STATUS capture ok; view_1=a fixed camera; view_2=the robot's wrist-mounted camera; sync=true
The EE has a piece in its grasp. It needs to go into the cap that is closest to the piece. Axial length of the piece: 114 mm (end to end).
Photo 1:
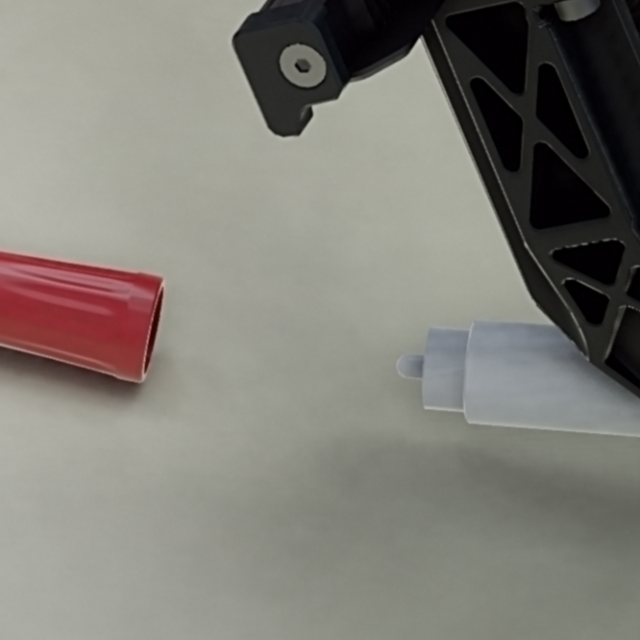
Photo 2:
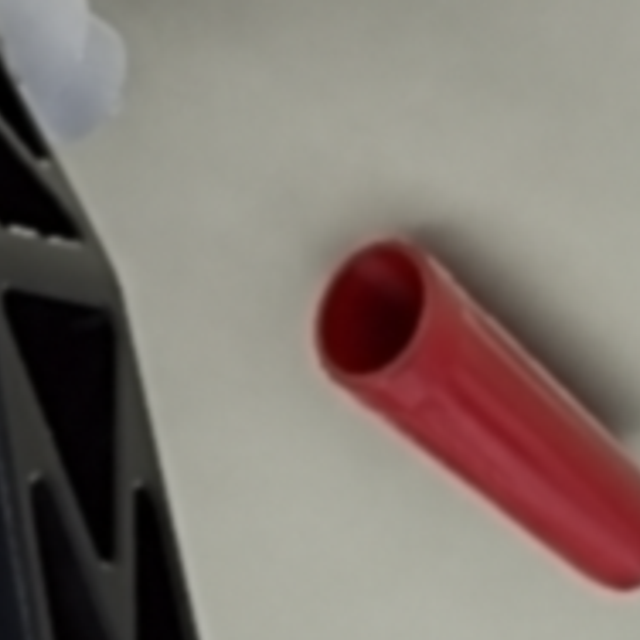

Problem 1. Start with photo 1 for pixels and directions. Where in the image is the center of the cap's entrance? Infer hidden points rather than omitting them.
(153, 330)
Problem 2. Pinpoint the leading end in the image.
(396, 365)
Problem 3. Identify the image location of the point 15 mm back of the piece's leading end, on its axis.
(503, 373)
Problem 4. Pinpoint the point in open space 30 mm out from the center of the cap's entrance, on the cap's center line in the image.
(360, 374)
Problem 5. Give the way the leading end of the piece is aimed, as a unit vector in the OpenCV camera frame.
[-0.97, -0.07, 0.22]
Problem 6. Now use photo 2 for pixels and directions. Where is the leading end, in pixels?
(116, 107)
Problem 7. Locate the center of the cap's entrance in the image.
(371, 310)
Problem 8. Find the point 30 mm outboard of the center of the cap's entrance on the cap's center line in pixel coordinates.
(150, 116)
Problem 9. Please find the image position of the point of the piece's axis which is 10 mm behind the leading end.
(39, 53)
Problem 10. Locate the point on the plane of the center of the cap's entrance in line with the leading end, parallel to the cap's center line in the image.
(380, 338)
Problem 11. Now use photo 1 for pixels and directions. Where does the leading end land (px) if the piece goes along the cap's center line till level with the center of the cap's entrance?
(155, 314)
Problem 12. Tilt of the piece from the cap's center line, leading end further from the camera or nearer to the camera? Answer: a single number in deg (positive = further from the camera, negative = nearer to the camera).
6
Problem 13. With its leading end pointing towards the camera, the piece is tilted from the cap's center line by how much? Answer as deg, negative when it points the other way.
-6
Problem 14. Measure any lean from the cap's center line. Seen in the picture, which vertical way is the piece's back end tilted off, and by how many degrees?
Up, 7°
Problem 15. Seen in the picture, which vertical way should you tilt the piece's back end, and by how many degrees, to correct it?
Down, 7°
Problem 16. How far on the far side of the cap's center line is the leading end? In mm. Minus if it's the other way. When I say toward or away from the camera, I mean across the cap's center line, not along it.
-2.5
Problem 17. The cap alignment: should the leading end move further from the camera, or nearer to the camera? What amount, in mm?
2.5 mm further
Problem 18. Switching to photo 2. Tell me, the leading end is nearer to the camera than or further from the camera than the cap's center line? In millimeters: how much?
3.0 mm nearer
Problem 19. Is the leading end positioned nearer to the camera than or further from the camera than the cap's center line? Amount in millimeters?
3.0 mm nearer
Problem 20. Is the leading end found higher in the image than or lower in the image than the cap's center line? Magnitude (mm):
1.5 mm lower
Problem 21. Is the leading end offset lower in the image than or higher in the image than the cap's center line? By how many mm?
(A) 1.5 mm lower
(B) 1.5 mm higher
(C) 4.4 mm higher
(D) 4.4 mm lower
A
